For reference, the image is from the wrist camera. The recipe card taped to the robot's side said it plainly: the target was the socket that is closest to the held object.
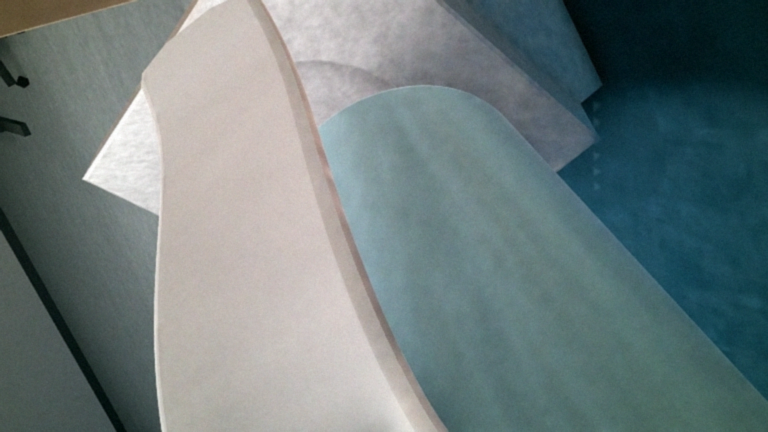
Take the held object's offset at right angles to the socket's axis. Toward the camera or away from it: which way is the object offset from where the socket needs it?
Toward
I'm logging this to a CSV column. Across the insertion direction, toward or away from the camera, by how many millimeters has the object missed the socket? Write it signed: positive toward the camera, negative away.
11.6
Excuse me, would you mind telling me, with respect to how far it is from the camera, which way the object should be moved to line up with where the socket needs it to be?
Farther from the camera
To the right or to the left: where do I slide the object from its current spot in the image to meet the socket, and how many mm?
To the left, 23.8 mm
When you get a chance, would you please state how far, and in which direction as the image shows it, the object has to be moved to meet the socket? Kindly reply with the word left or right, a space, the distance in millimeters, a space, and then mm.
left 23.8 mm
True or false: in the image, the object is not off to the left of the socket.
True
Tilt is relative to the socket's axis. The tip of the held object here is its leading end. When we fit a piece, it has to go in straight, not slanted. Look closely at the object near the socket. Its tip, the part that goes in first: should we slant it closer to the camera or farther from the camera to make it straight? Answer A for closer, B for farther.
A
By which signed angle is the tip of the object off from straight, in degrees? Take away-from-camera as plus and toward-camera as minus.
+2°
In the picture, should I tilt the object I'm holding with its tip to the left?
No
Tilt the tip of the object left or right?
Right
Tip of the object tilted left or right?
Left
